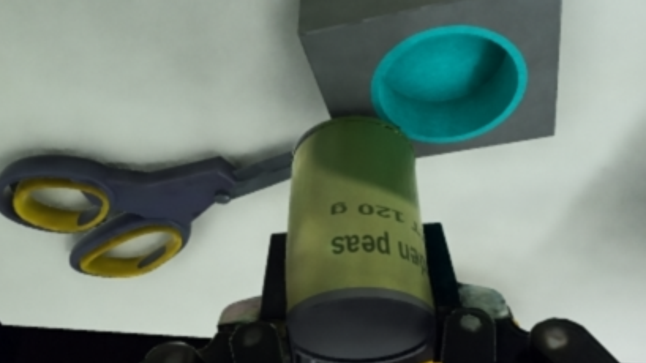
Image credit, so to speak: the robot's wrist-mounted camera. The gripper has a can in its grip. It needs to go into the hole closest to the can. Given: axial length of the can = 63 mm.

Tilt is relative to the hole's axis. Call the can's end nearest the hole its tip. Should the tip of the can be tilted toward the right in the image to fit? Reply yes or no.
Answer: yes
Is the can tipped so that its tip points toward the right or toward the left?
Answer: Its tip points toward the left.
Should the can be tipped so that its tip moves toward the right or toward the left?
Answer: Its tip should move toward the right.
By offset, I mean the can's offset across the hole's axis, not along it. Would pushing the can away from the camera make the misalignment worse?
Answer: Yes
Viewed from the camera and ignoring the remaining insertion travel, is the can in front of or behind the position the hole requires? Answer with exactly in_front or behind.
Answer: behind
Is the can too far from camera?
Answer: Yes
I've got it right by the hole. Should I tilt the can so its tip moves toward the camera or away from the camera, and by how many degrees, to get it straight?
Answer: Tip toward the camera, 2.3°
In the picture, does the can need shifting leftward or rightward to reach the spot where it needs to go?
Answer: It needs shifting rightward.
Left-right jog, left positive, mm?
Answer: -32 mm
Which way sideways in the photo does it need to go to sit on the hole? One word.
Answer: right
